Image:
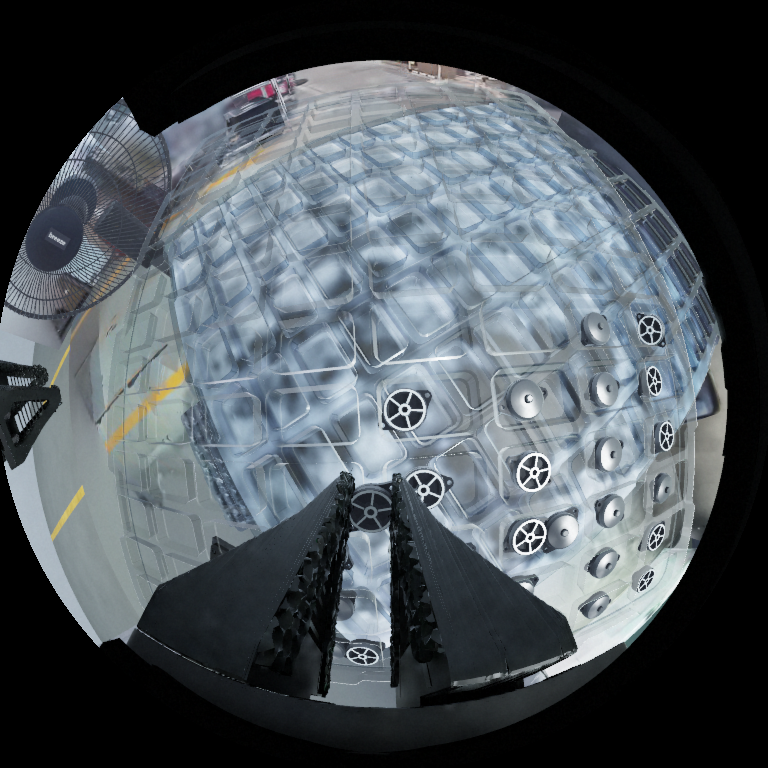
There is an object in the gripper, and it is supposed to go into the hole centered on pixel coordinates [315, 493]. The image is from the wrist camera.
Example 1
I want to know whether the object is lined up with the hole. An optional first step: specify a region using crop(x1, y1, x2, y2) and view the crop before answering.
crop(160, 290, 520, 650)
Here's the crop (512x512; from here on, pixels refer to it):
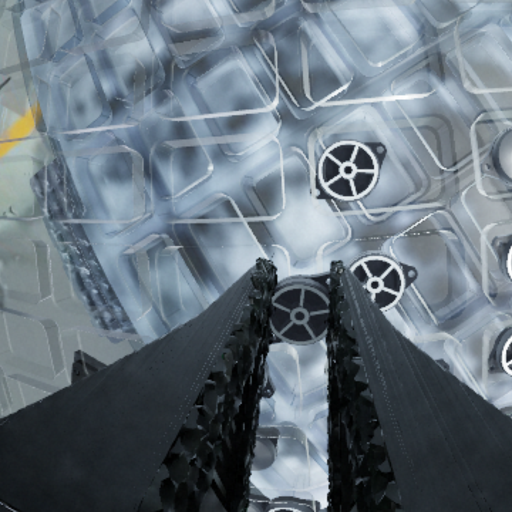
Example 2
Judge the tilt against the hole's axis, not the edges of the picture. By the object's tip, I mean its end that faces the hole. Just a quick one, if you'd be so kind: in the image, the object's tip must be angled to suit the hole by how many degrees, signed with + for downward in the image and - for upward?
+5°
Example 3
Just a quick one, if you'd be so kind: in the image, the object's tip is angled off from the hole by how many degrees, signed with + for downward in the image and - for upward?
-5°
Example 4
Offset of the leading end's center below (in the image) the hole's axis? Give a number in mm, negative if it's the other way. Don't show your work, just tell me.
2.4
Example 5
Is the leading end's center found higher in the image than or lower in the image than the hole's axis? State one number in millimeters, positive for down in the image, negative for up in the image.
2.4
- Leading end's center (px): [301, 306]
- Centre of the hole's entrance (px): [220, 289]
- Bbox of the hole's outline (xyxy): [155, 243, 294, 331]
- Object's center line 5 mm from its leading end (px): [300, 313]
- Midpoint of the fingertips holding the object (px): [302, 280]
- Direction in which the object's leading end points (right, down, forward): [0.01, 0.08, 1.00]
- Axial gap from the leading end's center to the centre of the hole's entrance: 5.1 mm
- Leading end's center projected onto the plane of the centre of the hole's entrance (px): [303, 302]
